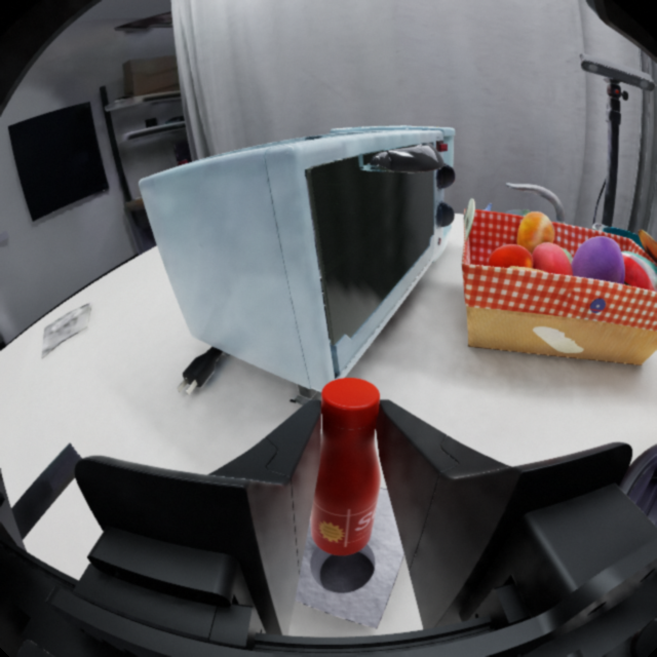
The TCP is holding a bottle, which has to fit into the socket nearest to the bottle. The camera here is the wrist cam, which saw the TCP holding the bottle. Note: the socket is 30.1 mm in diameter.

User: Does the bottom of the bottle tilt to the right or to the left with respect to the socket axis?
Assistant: left

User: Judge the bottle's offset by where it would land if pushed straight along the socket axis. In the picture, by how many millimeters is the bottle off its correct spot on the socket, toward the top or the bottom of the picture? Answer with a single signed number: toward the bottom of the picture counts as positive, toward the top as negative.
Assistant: -14.6 mm

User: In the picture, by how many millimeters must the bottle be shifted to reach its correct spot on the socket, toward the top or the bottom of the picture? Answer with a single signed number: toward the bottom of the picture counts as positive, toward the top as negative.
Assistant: +14.6 mm

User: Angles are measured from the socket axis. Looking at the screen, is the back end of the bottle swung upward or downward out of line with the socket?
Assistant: upward

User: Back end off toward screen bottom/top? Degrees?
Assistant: Toward screen top, 15.5°
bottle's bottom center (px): (341, 533)
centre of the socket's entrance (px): (342, 563)
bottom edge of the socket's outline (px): (343, 593)
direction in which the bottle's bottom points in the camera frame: [-0.02, 0.94, 0.34]
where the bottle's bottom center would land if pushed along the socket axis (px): (341, 535)
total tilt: 17.3°
